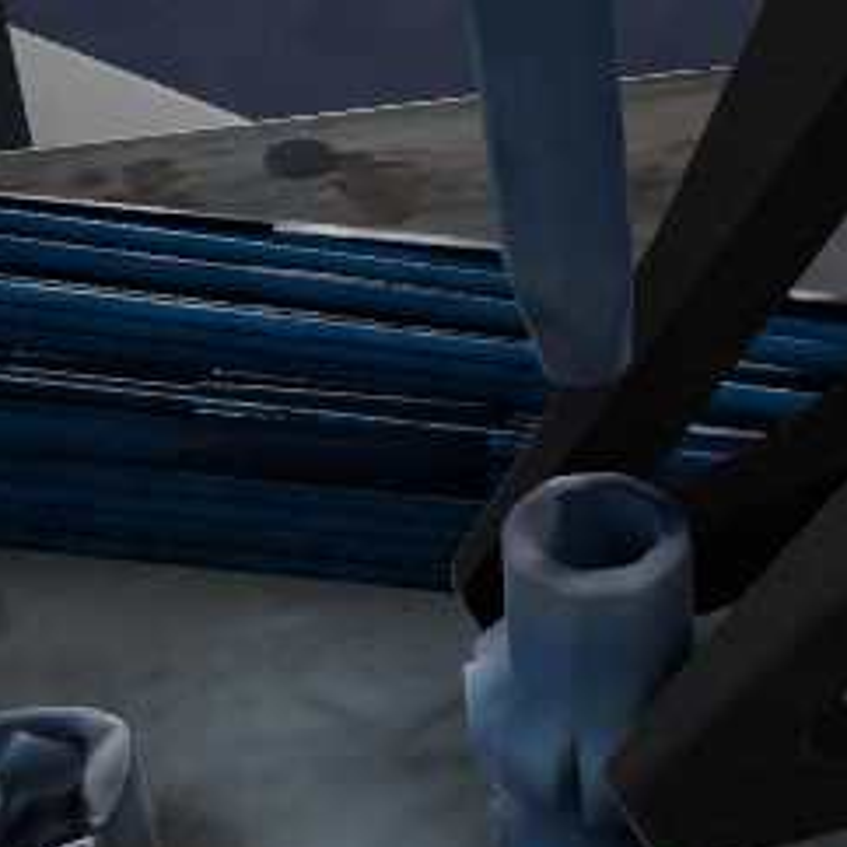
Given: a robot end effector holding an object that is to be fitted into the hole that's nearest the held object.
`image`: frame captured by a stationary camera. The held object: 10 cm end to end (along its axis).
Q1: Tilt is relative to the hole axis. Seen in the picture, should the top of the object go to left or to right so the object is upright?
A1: right
